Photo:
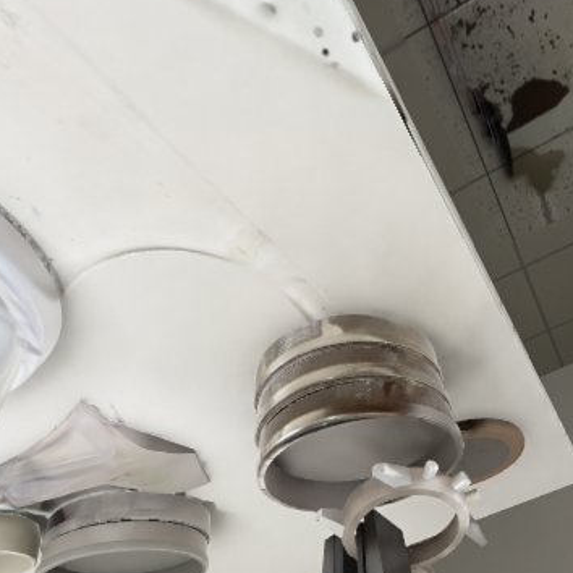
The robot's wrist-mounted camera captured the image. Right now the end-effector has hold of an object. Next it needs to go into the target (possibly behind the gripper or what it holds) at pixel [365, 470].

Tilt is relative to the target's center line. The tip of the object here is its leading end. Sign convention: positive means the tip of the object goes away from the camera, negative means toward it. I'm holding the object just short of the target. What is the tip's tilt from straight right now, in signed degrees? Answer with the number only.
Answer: 20
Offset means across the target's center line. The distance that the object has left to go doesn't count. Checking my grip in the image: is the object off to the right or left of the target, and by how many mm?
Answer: Right, 10.2 mm
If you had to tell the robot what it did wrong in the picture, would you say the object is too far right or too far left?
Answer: I'd say it's too far right.
